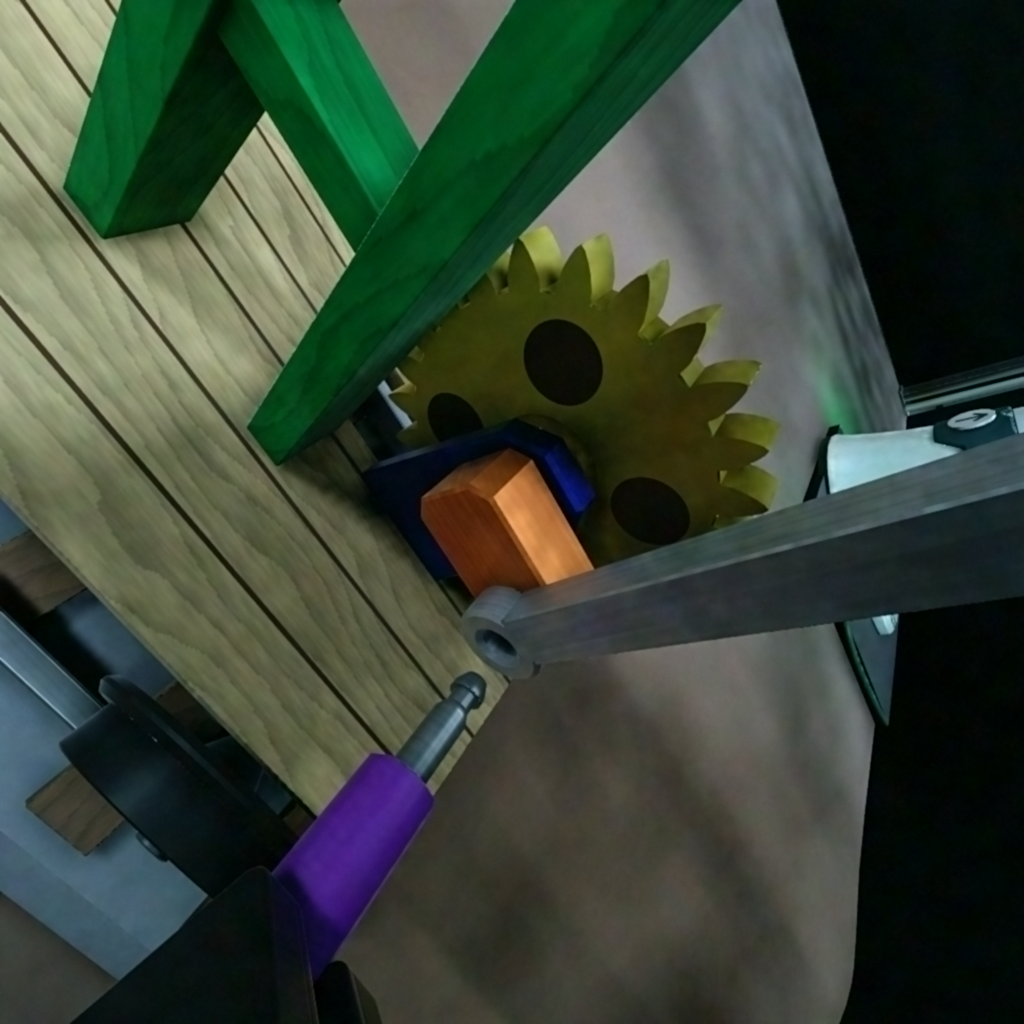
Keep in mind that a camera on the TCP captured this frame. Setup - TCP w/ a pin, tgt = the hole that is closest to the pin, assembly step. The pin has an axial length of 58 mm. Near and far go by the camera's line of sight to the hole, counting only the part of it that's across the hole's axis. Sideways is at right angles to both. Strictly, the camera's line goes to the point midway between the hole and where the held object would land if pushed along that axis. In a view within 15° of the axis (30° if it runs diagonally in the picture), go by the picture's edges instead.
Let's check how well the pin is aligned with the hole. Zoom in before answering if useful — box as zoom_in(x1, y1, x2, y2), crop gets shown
zoom_in(250, 560, 550, 860)
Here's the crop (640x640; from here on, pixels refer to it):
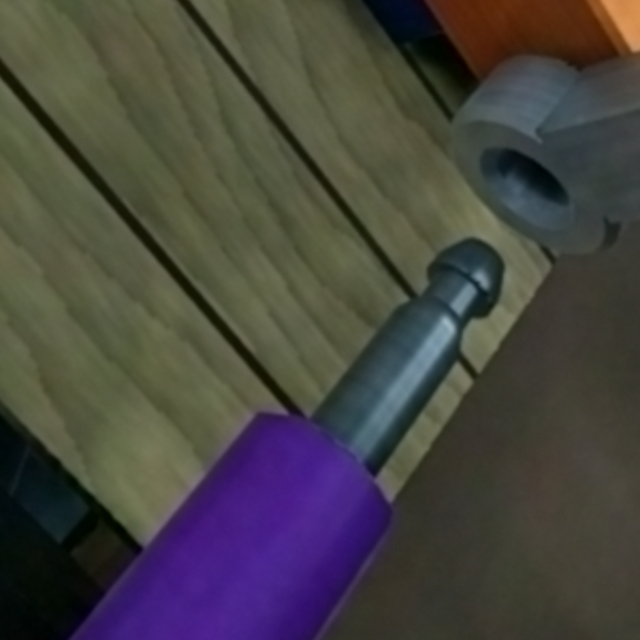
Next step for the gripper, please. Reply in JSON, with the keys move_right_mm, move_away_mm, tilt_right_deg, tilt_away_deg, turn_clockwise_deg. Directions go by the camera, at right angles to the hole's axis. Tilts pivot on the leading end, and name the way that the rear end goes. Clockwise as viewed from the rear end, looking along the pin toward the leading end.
{"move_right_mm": -0.5, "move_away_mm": -9.9, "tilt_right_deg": 0, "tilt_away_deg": 7, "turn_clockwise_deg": 0}
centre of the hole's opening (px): (527,188)
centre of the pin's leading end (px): (483,256)
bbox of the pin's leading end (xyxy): [456, 230, 512, 281]
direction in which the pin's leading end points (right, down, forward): [0.49, -0.49, 0.73]
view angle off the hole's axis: 63 degrees
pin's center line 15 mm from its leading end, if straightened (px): (361,419)
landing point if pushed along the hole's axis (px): (497,237)
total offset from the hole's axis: 9.9 mm
